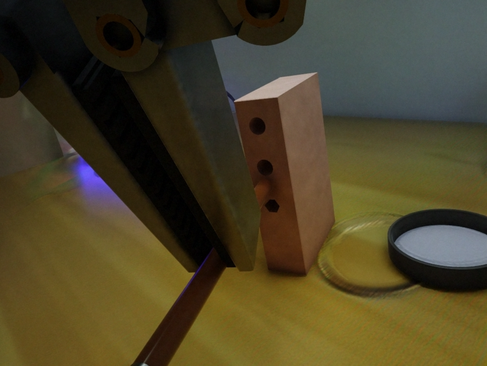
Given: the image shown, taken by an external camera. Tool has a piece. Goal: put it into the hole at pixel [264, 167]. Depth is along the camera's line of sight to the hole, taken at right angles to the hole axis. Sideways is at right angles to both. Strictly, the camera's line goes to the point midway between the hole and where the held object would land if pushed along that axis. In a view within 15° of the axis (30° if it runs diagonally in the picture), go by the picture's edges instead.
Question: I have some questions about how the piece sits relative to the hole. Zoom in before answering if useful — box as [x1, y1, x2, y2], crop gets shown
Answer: [230, 140, 330, 240]
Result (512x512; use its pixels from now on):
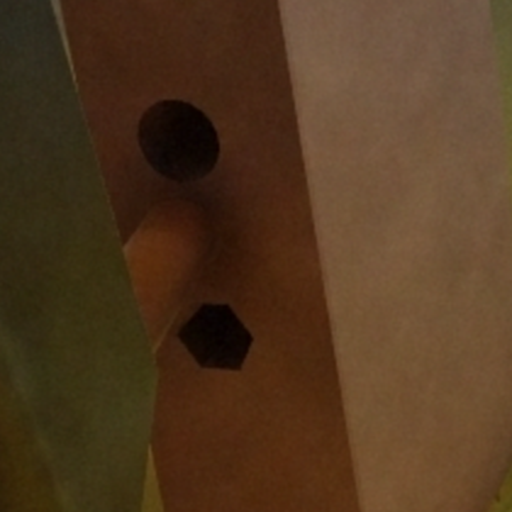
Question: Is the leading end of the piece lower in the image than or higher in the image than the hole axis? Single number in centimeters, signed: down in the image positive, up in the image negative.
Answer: 0.58
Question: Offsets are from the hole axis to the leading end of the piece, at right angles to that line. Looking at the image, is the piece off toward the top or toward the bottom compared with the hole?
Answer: It's off toward the bottom of the image.
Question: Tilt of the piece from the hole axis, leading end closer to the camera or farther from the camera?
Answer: Farther
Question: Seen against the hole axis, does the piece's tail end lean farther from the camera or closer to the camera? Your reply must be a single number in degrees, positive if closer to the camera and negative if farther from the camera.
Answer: 14
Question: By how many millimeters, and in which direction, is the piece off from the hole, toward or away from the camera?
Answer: 5.4 mm away from the camera
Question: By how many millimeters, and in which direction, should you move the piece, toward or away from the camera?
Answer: 5.4 mm toward the camera
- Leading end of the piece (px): [181, 231]
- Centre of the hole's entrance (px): [178, 141]
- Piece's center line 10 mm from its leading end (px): [156, 270]
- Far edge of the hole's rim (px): [152, 167]
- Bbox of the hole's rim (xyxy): [137, 99, 219, 182]
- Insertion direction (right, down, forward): [0.46, -0.42, 0.79]
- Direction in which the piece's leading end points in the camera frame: [0.26, -0.31, 0.92]
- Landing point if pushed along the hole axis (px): [188, 224]
